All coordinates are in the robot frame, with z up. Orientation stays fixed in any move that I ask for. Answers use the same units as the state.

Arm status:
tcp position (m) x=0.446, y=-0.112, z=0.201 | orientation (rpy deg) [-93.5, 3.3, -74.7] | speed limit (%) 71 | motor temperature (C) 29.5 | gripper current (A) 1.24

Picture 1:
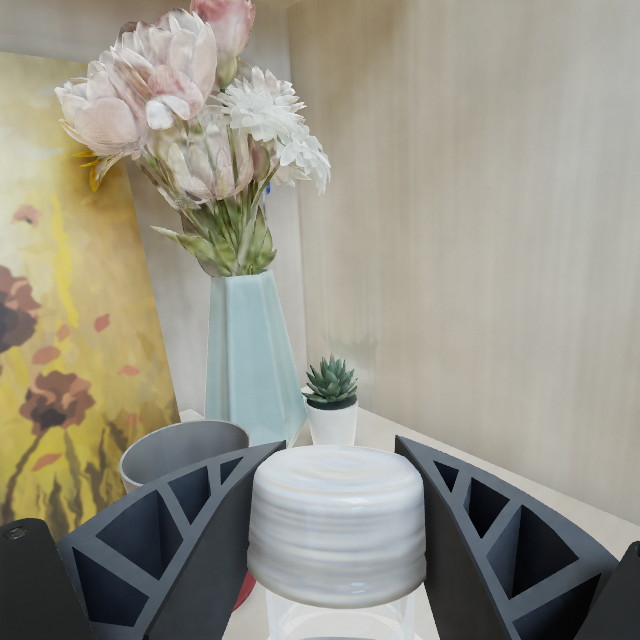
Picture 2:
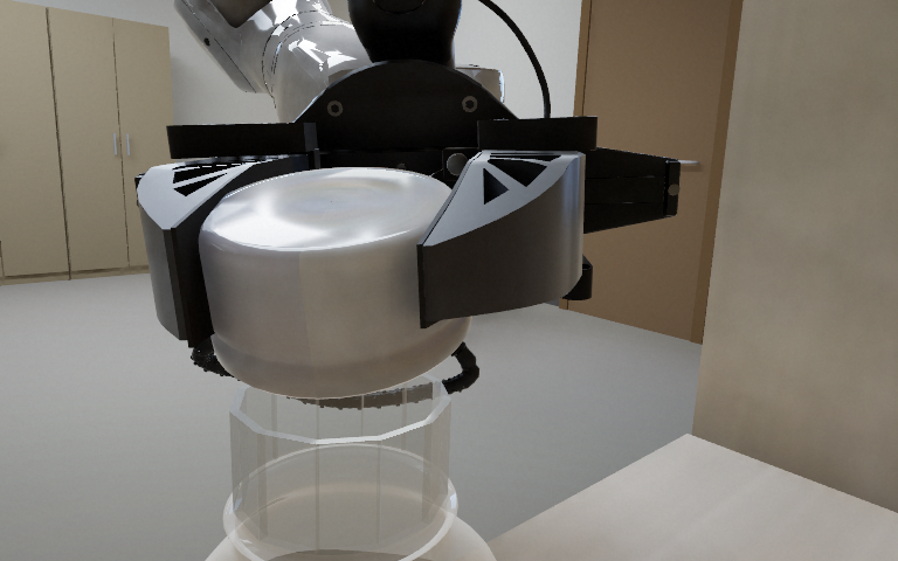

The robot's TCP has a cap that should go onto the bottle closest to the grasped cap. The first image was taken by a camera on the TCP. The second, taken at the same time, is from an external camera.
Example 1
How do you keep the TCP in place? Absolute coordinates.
x=0.446, y=-0.112, z=0.201
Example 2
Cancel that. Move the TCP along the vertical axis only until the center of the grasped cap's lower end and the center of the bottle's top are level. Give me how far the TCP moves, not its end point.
x=0.000, y=0.000, z=-0.012
